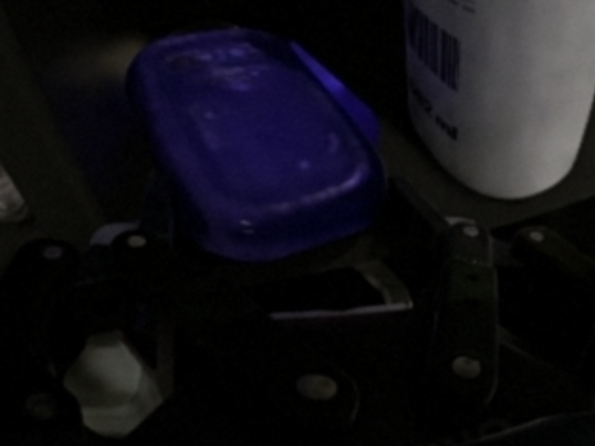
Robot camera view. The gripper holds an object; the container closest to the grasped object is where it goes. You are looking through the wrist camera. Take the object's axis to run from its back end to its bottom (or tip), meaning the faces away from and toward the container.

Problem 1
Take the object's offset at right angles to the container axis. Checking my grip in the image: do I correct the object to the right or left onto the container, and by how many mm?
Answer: Right, 6.2 mm
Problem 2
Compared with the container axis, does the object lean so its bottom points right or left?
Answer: Left
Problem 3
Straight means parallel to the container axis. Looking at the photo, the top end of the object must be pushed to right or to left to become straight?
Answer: left
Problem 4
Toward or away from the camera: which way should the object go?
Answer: Away from the camera
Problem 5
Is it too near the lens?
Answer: Yes
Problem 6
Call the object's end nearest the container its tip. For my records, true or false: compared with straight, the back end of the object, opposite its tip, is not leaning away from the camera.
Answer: True
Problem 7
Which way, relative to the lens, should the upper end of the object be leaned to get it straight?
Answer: Away from the lens
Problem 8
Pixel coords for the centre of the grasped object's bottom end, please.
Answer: [245, 127]
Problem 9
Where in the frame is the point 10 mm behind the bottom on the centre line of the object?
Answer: [248, 105]
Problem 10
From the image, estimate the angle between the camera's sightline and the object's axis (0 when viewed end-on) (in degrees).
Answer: 49°
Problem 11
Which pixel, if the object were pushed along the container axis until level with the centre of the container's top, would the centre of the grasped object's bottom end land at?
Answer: [252, 156]
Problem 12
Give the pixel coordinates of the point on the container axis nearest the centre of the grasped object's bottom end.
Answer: [250, 75]
